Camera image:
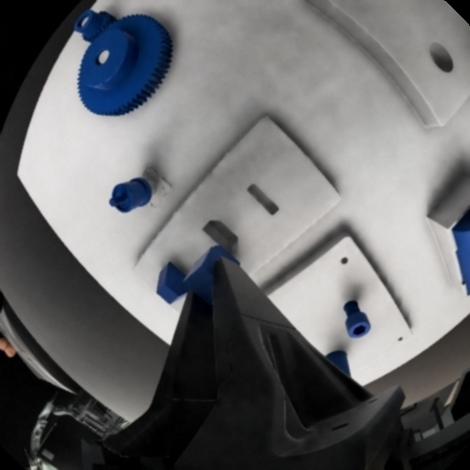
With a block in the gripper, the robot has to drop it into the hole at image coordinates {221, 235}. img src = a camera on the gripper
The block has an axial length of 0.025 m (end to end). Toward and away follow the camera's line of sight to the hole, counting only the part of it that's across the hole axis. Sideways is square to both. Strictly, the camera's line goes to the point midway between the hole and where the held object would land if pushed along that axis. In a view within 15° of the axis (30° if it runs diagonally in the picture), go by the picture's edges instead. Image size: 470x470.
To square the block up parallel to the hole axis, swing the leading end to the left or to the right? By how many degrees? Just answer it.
2 deg right
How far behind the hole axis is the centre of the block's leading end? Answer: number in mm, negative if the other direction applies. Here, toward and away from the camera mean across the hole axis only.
7.9
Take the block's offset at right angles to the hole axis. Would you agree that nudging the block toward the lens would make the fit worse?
No
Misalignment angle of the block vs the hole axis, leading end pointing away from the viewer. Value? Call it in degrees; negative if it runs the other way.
-1
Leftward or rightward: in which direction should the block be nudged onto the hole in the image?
Leftward
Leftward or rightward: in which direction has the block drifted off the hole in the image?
Rightward
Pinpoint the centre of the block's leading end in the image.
(225, 259)
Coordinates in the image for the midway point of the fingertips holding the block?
(214, 275)
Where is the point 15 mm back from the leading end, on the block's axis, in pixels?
(218, 276)
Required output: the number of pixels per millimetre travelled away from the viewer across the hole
1.9
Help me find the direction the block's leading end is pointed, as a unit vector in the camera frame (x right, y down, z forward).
[0.17, -0.41, 0.90]
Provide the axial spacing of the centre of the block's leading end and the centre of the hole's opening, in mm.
4.7
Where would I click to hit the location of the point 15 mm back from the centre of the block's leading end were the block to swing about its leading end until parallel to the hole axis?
(217, 275)
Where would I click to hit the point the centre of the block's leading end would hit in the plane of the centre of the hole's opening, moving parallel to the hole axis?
(227, 254)
